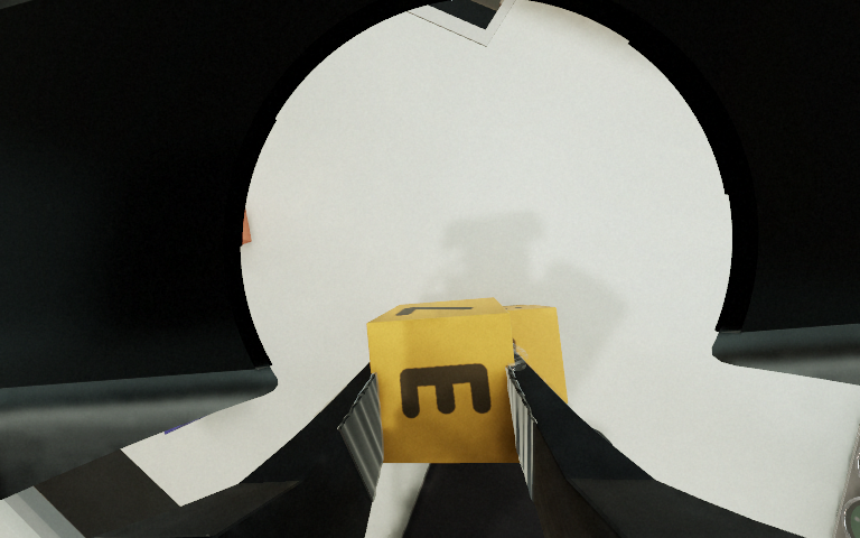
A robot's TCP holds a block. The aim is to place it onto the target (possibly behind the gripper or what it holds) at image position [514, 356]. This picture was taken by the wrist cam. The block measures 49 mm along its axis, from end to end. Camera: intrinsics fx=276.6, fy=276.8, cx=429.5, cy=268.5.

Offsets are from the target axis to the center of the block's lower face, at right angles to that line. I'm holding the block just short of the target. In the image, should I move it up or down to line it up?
down
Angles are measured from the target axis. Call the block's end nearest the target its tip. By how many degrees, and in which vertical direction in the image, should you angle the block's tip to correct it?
6° down
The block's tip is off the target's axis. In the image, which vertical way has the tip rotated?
Up
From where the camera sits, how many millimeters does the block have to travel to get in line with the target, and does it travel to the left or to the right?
33.4 mm, to the right
